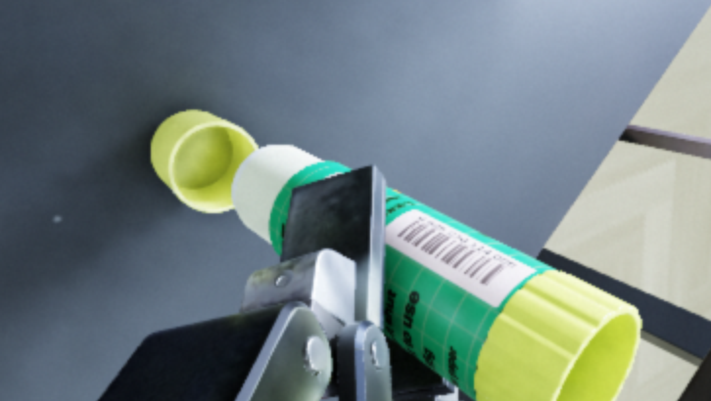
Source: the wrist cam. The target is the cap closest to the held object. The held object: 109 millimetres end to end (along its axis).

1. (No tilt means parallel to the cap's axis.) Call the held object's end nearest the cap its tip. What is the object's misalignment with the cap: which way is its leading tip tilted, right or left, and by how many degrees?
Left, 10 degrees
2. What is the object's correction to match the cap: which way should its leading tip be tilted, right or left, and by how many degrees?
Right, 10 degrees
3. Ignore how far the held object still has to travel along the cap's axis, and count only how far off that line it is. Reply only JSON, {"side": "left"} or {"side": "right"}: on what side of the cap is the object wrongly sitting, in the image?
{"side": "right"}
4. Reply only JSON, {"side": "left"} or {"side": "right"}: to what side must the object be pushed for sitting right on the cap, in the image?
{"side": "left"}
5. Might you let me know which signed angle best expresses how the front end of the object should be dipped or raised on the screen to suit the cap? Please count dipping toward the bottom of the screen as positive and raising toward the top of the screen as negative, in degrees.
+7°
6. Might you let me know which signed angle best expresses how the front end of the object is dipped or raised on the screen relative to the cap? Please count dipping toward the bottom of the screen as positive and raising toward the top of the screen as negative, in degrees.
-7°
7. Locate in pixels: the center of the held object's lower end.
[268, 184]
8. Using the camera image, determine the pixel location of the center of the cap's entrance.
[216, 168]
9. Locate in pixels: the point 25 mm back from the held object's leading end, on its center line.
[318, 214]
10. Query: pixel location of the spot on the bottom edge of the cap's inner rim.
[220, 208]
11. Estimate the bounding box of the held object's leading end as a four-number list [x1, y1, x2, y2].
[230, 144, 304, 223]
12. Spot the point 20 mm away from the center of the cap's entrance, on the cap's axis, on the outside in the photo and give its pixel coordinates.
[236, 182]
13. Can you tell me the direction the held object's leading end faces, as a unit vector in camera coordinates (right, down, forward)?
[-0.67, -0.35, 0.65]
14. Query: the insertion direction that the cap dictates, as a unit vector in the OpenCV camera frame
[-0.53, -0.27, 0.80]
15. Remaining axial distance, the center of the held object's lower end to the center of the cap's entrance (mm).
28.2 mm
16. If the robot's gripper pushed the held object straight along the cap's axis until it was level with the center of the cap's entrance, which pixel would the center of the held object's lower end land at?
[238, 165]
